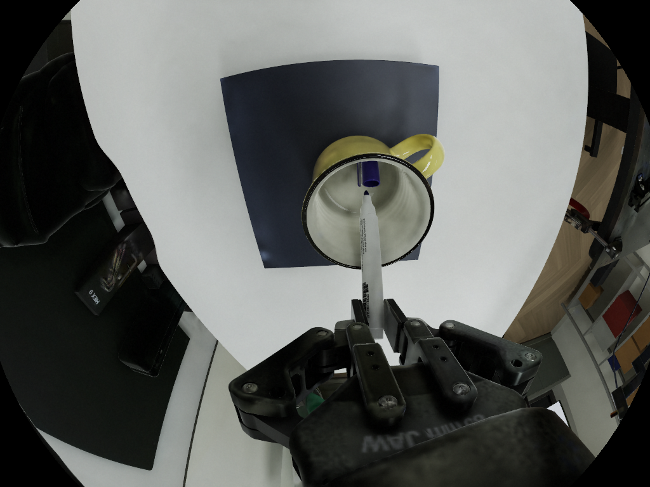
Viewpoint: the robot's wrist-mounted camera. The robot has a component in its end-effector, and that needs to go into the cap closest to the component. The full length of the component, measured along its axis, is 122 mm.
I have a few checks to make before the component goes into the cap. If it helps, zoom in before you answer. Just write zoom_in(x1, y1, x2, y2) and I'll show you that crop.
zoom_in(310, 140, 410, 240)
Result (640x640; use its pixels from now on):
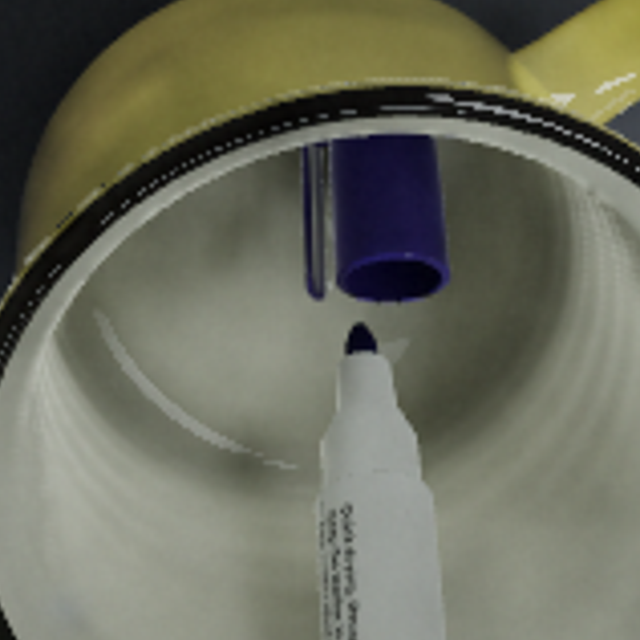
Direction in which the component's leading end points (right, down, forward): [0.03, -0.90, 0.44]
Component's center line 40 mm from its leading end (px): [379, 583]

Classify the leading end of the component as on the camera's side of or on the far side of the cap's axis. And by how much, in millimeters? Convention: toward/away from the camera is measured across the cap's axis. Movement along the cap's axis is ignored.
Far side, 3 mm

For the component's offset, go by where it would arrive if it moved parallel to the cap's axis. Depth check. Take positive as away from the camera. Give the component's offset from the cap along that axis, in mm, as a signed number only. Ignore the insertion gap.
+3
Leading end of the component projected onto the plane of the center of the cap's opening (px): [357, 291]

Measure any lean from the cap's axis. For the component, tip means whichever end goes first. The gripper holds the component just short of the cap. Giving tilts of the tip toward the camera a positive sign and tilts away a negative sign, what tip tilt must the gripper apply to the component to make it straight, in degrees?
+15°

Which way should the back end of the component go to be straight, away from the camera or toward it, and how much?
Away from the camera, 15 degrees.
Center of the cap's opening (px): [393, 280]

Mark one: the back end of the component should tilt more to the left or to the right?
left
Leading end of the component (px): [359, 324]
